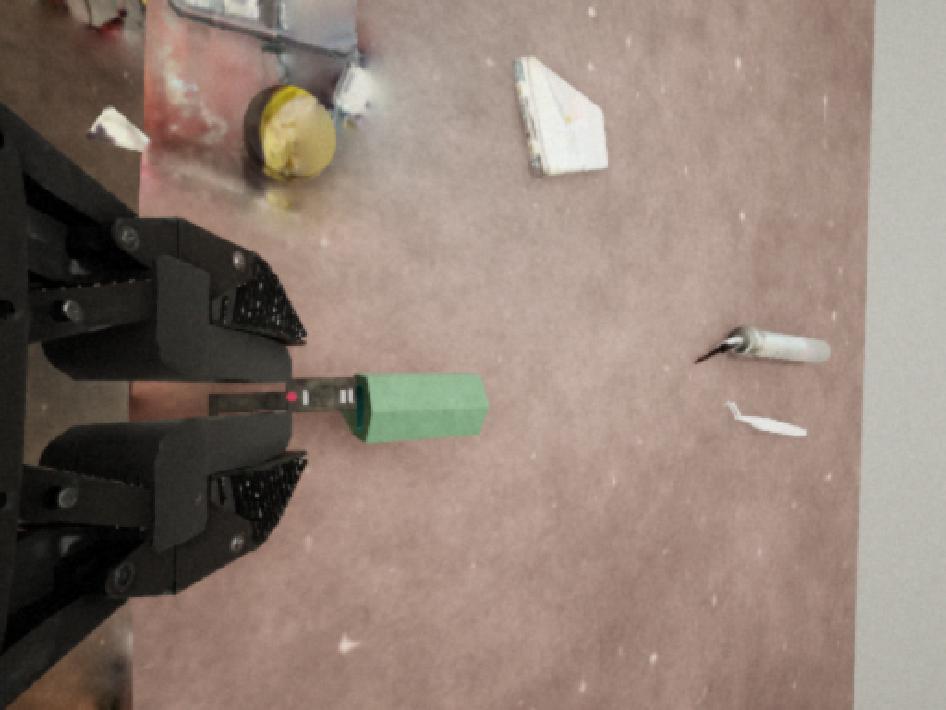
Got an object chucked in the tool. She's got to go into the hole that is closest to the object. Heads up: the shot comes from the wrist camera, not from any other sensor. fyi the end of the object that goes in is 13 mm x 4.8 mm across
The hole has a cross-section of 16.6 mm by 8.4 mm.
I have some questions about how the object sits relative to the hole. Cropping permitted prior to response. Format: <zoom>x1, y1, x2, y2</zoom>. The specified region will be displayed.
<zoom>230, 320, 420, 510</zoom>
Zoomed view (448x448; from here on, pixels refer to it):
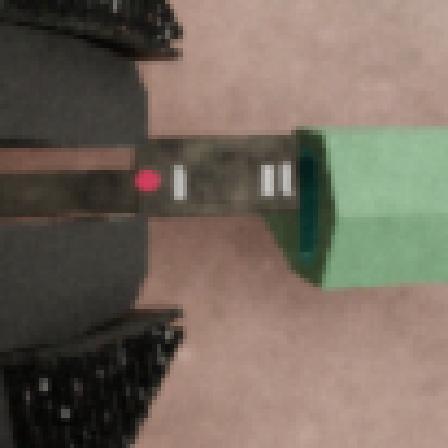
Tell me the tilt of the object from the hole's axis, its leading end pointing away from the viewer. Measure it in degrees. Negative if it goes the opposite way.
-8
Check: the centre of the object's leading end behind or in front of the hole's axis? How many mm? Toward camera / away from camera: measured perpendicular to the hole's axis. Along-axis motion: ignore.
Can't tell exactly from this view: somewhere between 3.0 mm in front and 7.0 mm behind. A closer look or another angle would help.
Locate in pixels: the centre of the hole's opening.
(308, 206)
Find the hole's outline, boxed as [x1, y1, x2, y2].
[299, 155, 316, 257]
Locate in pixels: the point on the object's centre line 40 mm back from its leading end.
(37, 181)
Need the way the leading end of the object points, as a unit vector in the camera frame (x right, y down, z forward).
[0.93, 0.00, 0.38]
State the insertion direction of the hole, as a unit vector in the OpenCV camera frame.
[0.87, 0.01, 0.50]
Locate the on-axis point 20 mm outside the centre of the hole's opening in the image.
(186, 211)
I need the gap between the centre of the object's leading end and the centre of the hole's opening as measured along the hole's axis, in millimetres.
1.7 mm
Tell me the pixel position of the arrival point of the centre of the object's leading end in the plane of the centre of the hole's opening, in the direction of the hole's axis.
(307, 173)
